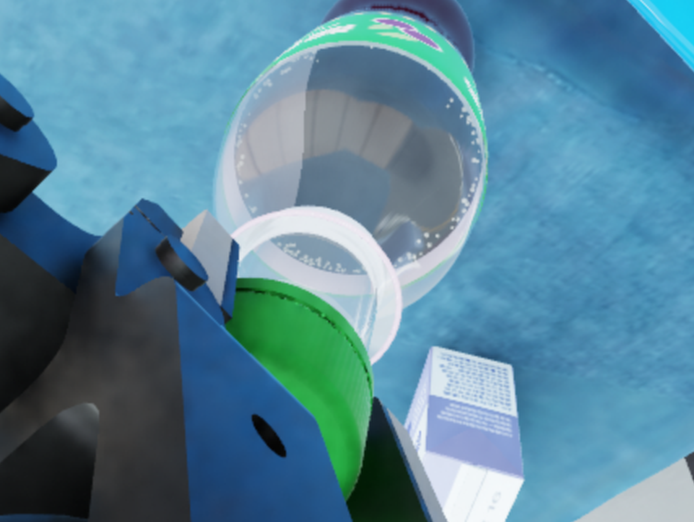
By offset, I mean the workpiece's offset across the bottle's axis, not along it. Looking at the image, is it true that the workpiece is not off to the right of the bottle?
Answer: Yes

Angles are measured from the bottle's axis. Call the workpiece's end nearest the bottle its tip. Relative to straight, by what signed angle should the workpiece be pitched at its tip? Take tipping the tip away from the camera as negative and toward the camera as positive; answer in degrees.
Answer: +2°

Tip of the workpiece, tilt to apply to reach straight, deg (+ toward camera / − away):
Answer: 2°

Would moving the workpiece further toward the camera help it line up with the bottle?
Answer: No

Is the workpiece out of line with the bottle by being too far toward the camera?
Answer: Yes
